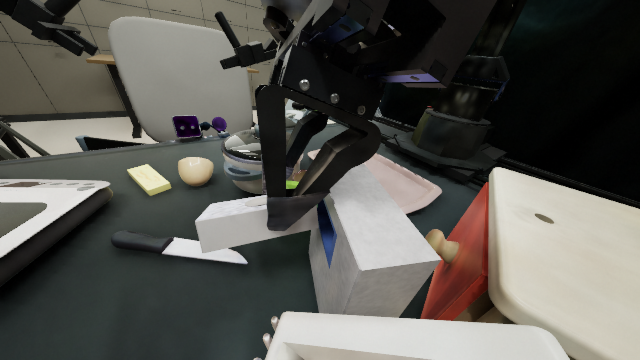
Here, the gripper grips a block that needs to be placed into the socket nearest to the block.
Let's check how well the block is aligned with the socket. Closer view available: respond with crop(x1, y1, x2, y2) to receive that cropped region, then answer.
crop(160, 100, 380, 320)
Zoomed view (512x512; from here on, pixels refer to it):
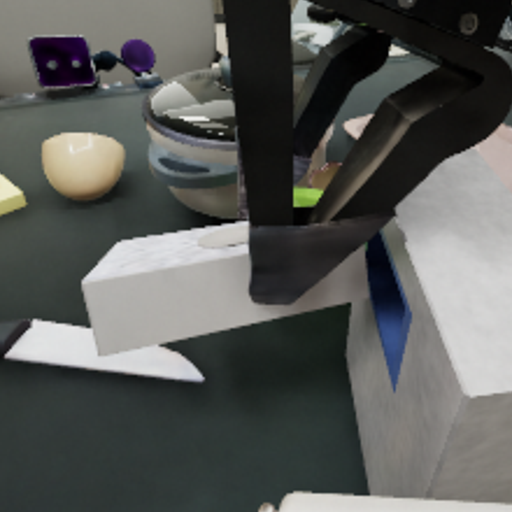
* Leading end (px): (352, 247)
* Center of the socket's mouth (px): (381, 283)
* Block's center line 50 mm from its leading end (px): (189, 277)
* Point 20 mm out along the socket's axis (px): (314, 288)
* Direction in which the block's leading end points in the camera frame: [0.95, -0.14, 0.27]
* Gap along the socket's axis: 6 mm
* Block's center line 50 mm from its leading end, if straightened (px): (188, 256)
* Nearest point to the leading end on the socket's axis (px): (360, 285)
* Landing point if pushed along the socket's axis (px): (370, 246)

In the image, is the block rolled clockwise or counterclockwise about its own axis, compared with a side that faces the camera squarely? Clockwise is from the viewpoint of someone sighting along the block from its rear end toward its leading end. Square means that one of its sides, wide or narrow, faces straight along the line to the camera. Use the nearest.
Clockwise

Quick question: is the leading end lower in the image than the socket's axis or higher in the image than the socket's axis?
Higher

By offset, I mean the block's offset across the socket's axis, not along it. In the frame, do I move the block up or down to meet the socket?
down

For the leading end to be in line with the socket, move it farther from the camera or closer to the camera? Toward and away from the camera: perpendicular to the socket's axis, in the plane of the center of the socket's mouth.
Closer

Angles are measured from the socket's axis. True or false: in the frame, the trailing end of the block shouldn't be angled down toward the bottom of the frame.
True

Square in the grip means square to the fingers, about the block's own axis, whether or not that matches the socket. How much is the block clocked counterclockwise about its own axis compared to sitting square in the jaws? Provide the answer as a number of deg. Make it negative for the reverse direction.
17.1

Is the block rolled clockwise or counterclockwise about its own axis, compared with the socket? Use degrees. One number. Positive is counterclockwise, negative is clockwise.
23.7
